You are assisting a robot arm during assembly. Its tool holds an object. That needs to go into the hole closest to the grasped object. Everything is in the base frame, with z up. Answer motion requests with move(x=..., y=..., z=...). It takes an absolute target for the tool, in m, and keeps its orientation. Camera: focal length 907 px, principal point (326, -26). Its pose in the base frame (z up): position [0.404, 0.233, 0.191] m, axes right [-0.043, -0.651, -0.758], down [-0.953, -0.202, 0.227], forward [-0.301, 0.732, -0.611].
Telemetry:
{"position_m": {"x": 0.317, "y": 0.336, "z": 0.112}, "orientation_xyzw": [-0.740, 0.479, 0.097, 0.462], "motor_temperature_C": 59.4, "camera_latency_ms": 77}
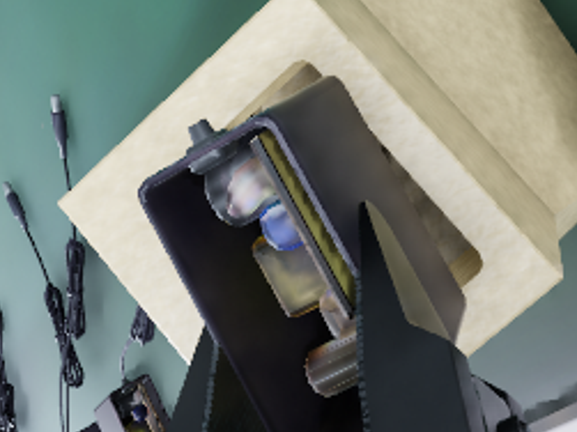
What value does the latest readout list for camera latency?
77 ms
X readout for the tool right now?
0.317 m
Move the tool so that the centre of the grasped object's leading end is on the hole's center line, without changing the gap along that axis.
move(x=0.319, y=0.337, z=0.112)
